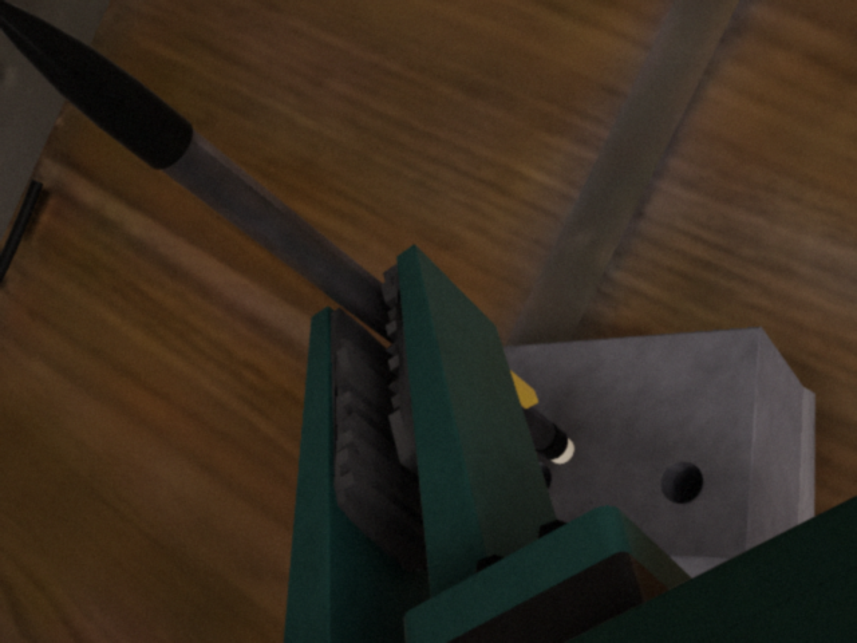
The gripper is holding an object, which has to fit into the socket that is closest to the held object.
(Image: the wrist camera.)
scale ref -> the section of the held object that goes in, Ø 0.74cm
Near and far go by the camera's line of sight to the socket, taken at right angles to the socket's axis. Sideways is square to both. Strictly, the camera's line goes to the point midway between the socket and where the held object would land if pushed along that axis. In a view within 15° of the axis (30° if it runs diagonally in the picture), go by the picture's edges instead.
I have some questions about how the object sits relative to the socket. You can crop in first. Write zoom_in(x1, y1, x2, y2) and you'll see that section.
zoom_in(520, 390, 680, 550)
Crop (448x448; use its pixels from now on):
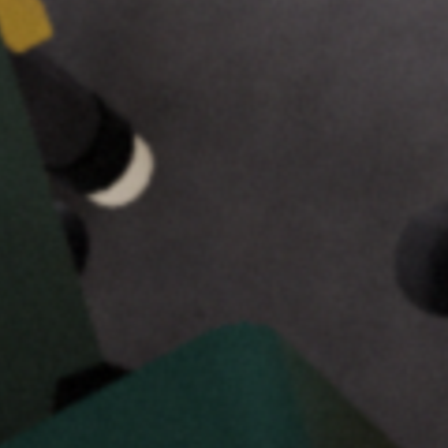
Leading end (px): (121, 173)
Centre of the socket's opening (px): (38, 253)
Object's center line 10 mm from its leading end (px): (64, 128)
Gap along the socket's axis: 0.9 mm
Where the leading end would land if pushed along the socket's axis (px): (126, 176)
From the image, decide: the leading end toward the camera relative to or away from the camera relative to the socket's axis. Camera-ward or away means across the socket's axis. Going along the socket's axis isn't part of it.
Toward
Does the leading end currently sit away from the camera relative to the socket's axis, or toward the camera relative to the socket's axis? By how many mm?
Toward, 2.7 mm
